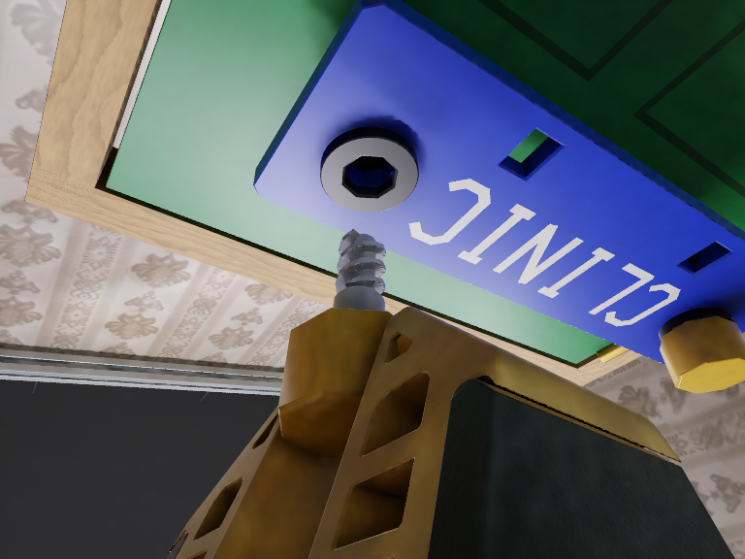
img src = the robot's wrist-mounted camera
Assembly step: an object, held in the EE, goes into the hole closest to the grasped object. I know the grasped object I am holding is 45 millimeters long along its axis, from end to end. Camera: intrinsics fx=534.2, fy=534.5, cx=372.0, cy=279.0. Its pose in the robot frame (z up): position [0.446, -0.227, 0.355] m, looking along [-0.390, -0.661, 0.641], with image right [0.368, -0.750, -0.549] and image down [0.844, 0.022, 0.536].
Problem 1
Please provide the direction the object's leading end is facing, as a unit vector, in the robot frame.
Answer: [-0.88, -0.48, 0.01]
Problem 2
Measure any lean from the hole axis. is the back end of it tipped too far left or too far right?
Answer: left
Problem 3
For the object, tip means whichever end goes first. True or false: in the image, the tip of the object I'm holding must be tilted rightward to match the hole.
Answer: False
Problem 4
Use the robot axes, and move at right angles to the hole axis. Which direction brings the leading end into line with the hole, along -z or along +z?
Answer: -z
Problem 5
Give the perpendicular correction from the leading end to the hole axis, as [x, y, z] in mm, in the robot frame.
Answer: [0.3, -0.7, -2.7]
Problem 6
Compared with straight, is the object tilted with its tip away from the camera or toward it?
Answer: It's tilted with its tip away from the camera.
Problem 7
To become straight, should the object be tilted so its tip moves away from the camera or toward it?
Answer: It should be tilted so its tip moves toward the camera.
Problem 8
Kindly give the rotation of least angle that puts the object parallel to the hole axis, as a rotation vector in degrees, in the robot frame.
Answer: [0, -1, -5]
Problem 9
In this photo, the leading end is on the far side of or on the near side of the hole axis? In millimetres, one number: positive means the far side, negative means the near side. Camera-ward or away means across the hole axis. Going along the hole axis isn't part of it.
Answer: 1.7
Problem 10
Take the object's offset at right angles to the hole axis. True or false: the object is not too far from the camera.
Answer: False
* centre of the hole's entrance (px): (369, 177)
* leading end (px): (362, 242)
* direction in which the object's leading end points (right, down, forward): [0.03, -0.74, 0.67]
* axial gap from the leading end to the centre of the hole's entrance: 19.6 mm
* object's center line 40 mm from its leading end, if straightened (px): (368, 410)
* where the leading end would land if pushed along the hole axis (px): (360, 183)
